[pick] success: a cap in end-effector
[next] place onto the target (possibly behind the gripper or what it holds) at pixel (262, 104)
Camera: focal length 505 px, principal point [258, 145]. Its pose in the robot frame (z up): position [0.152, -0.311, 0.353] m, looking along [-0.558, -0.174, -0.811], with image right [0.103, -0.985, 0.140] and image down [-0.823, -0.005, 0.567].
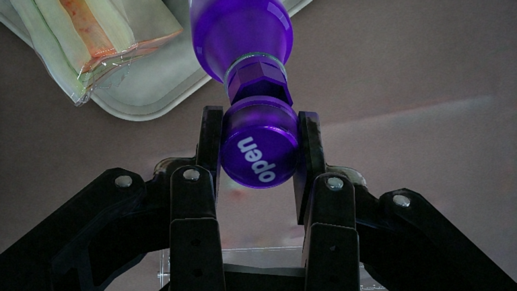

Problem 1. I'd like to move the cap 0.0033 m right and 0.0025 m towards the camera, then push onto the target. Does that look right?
Not yet. Tilt the cap's tail end 8 degrees right, pivoting on its leading end. Then make that move, and guide it straight on.
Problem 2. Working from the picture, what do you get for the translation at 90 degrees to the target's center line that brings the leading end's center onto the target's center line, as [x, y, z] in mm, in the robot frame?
[3.4, -2.2, 0.0]
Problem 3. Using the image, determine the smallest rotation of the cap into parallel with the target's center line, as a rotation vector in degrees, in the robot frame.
[9, 1, 0]
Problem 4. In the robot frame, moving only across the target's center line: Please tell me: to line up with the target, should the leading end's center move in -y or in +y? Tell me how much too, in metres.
-y, 0.0022 m
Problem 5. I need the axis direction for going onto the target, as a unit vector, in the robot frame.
[0.00, 0.00, -1.00]
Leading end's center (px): [260, 130]
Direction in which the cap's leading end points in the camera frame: [0.01, -0.58, 0.82]
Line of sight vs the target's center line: 31 degrees
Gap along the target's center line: 0.0132 m
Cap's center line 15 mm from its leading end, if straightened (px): [267, 154]
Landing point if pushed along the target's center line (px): [255, 111]
